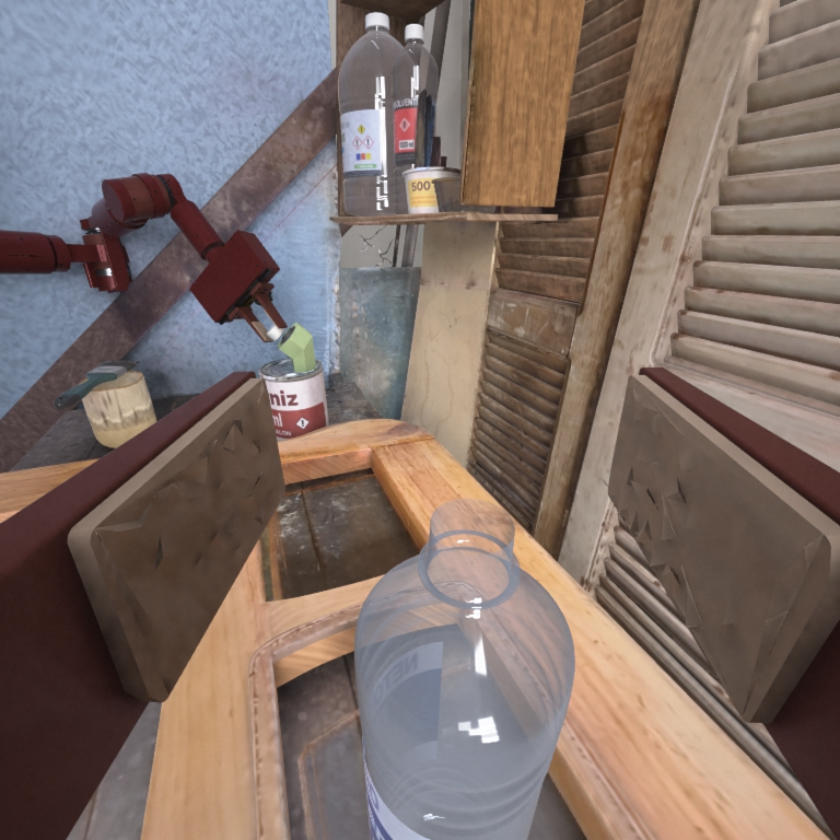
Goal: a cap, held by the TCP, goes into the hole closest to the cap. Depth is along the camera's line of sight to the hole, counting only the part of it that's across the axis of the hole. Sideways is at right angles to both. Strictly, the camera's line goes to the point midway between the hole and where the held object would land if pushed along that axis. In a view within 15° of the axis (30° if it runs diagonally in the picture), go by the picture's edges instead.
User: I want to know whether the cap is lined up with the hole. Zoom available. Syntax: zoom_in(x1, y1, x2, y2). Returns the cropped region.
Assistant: zoom_in(250, 300, 360, 410)
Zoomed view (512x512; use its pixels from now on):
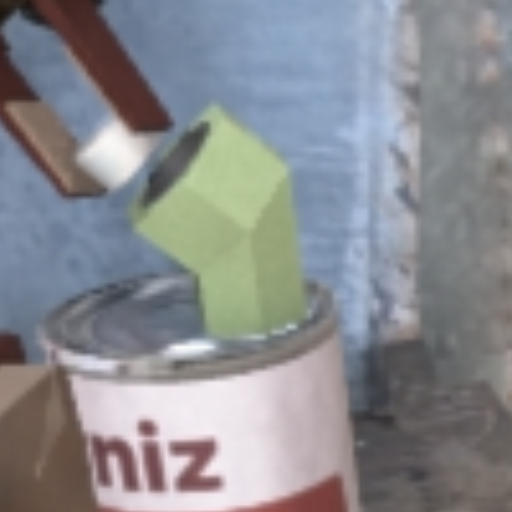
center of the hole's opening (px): (175, 164)
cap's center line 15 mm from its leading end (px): (104, 133)
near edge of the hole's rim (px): (183, 170)
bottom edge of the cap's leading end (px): (110, 193)
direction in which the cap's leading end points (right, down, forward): [0.67, 0.59, 0.45]
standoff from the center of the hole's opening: 7 mm
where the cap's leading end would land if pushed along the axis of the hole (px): (154, 173)
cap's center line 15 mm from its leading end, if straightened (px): (104, 135)
